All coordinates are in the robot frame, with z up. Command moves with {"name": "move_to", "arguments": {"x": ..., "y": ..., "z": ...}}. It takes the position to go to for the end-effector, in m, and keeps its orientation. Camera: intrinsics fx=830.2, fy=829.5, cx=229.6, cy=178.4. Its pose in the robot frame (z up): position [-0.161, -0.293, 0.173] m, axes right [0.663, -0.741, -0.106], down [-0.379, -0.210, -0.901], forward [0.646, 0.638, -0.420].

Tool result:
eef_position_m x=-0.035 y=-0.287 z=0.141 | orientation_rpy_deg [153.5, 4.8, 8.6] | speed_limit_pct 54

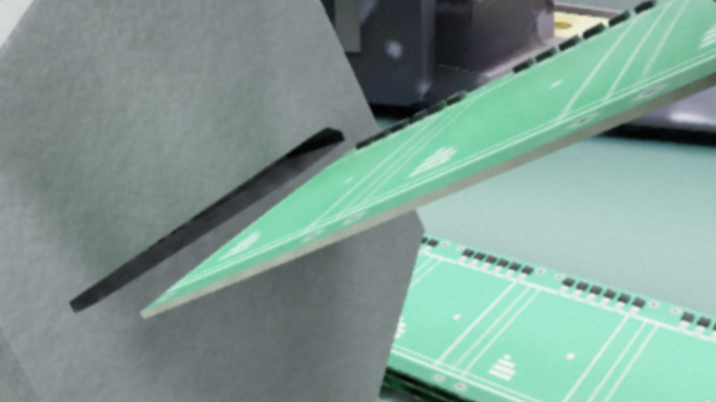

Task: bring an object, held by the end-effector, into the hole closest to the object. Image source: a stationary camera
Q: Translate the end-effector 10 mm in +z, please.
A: {"name": "move_to", "arguments": {"x": -0.035, "y": -0.287, "z": 0.151}}
